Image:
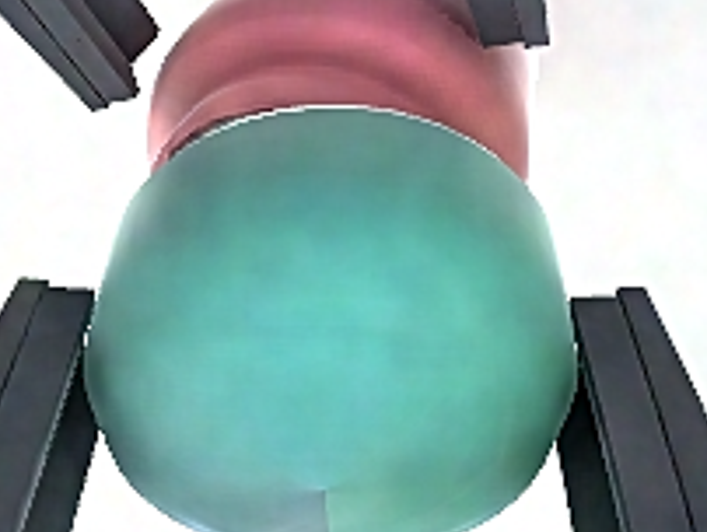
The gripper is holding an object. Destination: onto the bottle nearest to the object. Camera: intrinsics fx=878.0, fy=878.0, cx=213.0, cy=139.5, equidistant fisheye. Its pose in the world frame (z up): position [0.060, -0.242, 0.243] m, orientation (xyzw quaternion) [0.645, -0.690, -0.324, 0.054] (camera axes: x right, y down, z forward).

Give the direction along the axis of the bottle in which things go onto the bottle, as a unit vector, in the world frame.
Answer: [0.00, 0.00, -1.00]
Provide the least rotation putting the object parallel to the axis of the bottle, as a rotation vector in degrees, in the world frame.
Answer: [-13, 3, 0]
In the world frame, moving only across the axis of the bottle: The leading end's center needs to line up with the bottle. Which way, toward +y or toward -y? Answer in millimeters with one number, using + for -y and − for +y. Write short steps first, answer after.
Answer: Move to the right ≈ -9.0 mm, along [-0.39, -0.92, 0.00]
Move further from the camera ≈ 2.5 mm, along [-0.92, 0.39, 0.00]
y: -9.0 × -0.92 + 2.5 × 0.39 = 9.3 mm
Answer: -9.3
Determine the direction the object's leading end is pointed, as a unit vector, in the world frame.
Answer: [0.04, 0.22, -0.97]
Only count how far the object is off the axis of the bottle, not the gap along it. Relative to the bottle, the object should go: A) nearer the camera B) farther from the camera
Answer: B
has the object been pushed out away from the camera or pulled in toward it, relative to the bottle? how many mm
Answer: pulled in toward the camera, 2.5 mm
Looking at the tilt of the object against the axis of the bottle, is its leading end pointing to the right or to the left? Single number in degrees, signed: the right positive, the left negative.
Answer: -13
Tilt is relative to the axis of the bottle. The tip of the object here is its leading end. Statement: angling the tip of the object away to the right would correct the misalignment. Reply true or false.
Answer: true
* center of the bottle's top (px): (295, 238)
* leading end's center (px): (333, 283)
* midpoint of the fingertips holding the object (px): (331, 305)
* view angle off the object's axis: 43 degrees
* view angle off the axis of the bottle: 41 degrees
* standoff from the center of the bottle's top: 9.7 mm
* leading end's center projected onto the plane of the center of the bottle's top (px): (346, 247)
